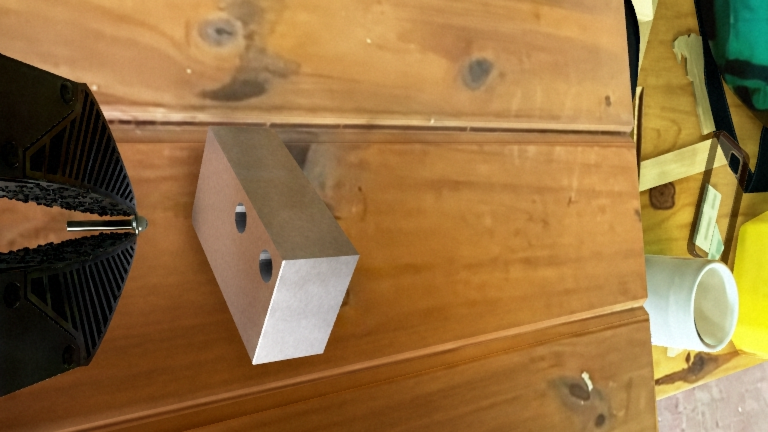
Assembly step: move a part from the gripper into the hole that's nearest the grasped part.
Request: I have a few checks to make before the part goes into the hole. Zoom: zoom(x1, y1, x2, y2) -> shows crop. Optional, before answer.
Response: zoom(40, 60, 380, 400)
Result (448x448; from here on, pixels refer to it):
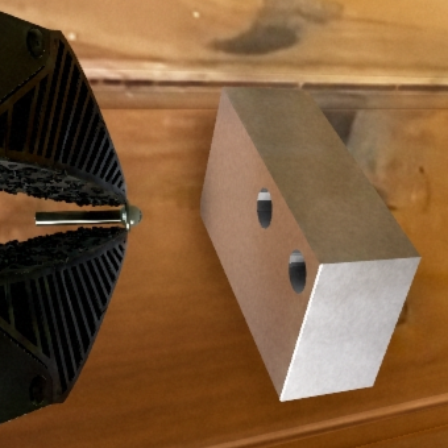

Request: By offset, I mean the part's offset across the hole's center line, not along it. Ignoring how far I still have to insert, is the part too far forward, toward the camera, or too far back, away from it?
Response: It's too far forward.

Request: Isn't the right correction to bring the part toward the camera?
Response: No

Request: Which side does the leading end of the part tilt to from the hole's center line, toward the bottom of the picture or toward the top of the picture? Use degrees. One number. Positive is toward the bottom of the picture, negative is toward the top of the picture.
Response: -0.2

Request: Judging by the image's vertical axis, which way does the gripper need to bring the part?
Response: Up

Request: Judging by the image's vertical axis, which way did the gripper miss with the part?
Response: Down

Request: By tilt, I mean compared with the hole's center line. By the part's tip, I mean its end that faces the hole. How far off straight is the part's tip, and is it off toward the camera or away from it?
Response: 12.1°, toward the camera

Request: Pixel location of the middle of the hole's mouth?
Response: (264, 208)

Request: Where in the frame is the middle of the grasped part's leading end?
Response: (142, 215)

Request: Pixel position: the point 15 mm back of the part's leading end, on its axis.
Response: (72, 217)

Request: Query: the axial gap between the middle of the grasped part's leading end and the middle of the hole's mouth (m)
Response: 0.0331 m

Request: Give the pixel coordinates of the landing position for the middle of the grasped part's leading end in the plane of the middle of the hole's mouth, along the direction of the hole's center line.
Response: (275, 210)
